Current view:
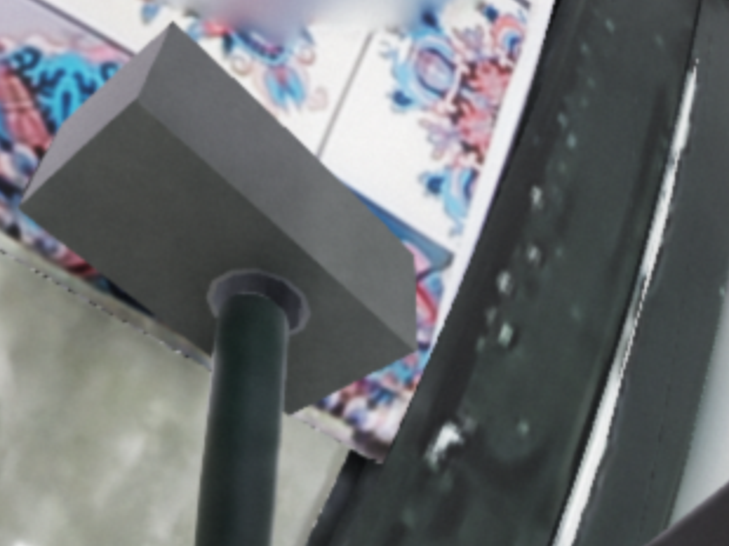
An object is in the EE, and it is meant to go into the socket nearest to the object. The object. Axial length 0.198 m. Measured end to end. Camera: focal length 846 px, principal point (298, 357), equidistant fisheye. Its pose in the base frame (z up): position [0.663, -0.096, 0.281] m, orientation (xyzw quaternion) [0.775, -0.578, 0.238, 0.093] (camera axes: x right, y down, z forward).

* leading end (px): (254, 308)
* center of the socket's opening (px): (258, 305)
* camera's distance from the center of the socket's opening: 15.8 cm
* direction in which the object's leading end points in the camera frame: [0.02, -0.65, 0.76]
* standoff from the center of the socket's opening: 1.4 mm
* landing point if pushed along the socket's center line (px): (255, 303)

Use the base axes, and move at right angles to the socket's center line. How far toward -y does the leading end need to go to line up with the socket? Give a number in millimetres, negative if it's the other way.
0.8

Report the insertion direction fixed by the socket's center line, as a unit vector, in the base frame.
[0.88, -0.11, -0.45]

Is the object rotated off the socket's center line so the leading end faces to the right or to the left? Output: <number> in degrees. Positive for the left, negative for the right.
2

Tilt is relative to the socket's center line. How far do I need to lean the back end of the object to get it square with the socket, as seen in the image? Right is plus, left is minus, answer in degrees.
-2°

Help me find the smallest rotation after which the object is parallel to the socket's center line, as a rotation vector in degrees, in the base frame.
[0, -8, 1]

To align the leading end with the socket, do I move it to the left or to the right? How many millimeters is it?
right, 0.6 mm

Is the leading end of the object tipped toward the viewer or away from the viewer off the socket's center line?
away

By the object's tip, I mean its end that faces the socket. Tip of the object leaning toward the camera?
No

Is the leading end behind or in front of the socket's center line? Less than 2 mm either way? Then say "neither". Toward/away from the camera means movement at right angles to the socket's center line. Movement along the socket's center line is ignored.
neither

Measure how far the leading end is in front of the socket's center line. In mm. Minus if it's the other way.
0.5

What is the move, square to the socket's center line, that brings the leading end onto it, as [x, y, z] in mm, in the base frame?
[-0.2, -0.8, -0.1]
